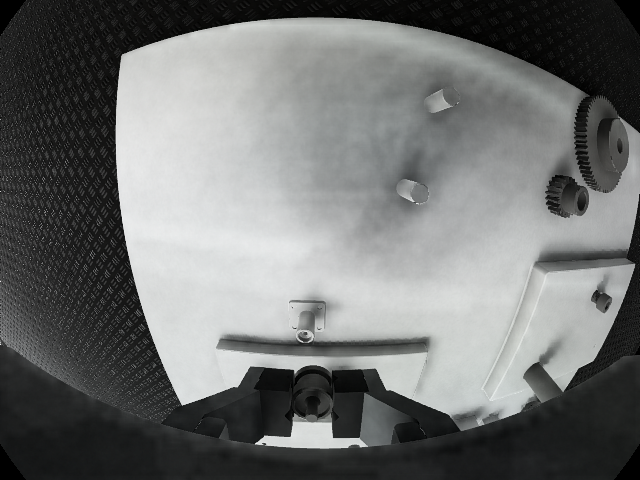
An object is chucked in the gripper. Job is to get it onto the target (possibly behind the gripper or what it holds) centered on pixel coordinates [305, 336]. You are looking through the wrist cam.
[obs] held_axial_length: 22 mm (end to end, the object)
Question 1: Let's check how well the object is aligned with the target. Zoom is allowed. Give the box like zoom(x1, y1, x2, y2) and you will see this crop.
zoom(240, 290, 400, 450)
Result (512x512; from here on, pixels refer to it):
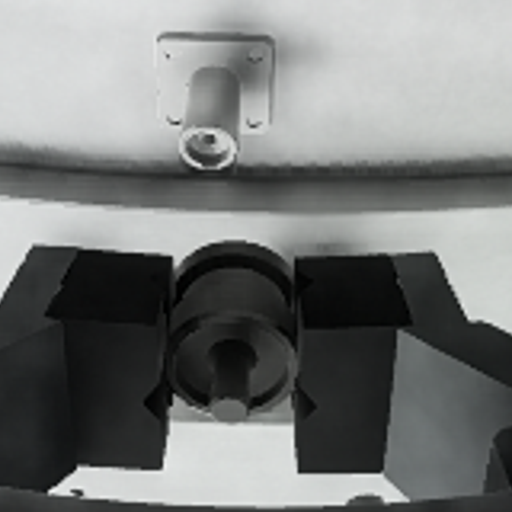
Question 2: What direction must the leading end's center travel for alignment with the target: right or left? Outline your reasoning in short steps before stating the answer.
Leading end at (234, 294), target at (208, 148)
Gap along the axis ≈ 27.6 mm
Pushed straight on, it lands at (240, 147)
Its miss has a component of 32.2 px right
Scale that way ≈ 7.23 px/mm
Offset = 32.2 / 7.23 = 4.5 mm
Answer: Left
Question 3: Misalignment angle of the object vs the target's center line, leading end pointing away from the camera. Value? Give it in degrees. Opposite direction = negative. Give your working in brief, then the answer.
If it were straight, the object would be seen about 49° from end-on
It's seen about 30° from end-on
Its back end leans 49 - 30 = 19° towards the camera, so its leading end points away from the camera
Answer: 19
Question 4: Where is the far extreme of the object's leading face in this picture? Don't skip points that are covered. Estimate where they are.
(230, 347)
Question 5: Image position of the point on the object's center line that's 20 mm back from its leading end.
(230, 397)
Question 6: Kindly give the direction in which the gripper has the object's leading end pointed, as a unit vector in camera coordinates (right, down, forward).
[0.00, 0.02, 1.00]
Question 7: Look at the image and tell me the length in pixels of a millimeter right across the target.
7.2
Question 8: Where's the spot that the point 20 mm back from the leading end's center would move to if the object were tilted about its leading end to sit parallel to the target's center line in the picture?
(228, 441)
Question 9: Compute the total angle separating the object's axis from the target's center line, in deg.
19°
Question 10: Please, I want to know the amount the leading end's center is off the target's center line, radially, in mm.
4.5 mm
